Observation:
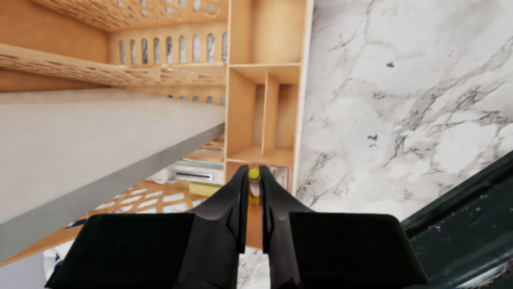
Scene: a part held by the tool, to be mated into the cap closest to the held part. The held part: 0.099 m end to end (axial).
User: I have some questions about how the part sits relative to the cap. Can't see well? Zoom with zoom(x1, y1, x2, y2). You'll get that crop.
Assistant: zoom(200, 130, 300, 230)
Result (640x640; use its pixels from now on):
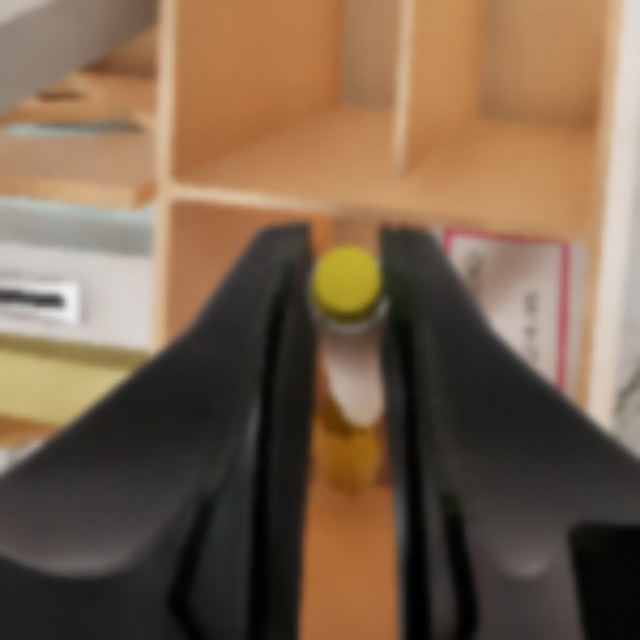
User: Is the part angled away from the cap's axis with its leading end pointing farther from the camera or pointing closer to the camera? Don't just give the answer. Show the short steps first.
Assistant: If it were straight, the part would be seen about 21° from end-on
It's seen about 8° from end-on
Its back end leans 21 - 8 = 13° closer to the camera, so its leading end points farther from the camera
Final answer: farther
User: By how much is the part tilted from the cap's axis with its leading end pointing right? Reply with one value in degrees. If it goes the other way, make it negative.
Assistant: 2
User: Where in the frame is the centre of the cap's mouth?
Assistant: [347, 416]
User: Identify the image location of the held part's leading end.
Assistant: [362, 405]
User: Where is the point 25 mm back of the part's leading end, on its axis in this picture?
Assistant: [359, 384]
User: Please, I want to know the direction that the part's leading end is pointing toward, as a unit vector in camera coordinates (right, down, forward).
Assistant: [0.02, 0.38, 0.92]
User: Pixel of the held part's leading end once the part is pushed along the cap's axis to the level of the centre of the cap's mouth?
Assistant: [361, 414]
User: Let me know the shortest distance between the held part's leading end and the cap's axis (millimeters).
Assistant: 2.8
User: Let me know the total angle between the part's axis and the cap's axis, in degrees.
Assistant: 14
